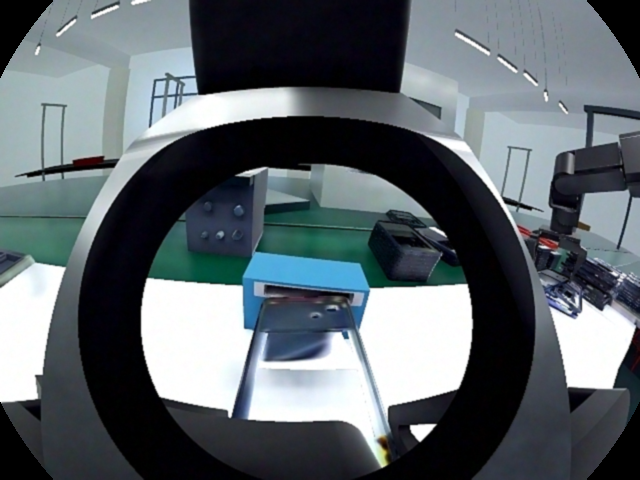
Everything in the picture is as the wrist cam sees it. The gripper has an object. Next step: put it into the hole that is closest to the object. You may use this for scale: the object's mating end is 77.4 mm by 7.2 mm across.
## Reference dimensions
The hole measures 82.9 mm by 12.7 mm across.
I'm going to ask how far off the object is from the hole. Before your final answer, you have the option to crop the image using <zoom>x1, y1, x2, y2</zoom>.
<zoom>130, 230, 380, 480</zoom>
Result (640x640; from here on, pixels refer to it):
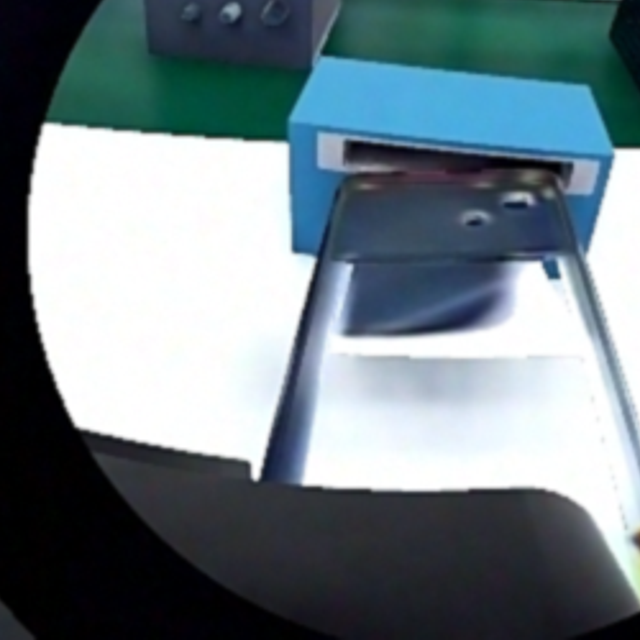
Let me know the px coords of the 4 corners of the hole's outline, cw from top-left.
x=343, y=138, x=574, y=162, x=568, y=190, x=342, y=168
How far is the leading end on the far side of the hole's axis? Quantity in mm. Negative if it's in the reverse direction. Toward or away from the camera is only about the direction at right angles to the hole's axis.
3.9
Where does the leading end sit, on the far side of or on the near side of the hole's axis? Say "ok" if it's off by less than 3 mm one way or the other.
far side
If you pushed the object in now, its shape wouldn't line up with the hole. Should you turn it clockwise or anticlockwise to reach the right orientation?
Turn it clockwise.
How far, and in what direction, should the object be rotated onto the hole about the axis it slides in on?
7 degrees clockwise
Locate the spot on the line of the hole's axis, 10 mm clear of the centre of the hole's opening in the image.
x=458, y=182
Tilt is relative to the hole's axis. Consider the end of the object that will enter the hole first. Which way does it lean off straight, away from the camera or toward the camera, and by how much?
Away from the camera, 5°
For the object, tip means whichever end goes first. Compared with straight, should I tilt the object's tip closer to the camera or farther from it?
Closer to the camera.
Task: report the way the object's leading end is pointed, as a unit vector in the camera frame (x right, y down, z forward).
[-0.06, -0.27, 0.96]
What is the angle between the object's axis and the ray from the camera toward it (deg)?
30
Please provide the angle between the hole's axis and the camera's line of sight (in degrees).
33
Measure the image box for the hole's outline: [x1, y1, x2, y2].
[342, 138, 574, 190]
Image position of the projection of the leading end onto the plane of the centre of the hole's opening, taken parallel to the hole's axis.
x=449, y=175
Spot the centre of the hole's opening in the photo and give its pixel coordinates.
x=458, y=166
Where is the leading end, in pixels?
x=449, y=178
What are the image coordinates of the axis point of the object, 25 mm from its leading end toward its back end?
x=449, y=216
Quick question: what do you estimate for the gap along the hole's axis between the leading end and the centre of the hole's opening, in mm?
2.2
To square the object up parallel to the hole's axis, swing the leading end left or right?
right
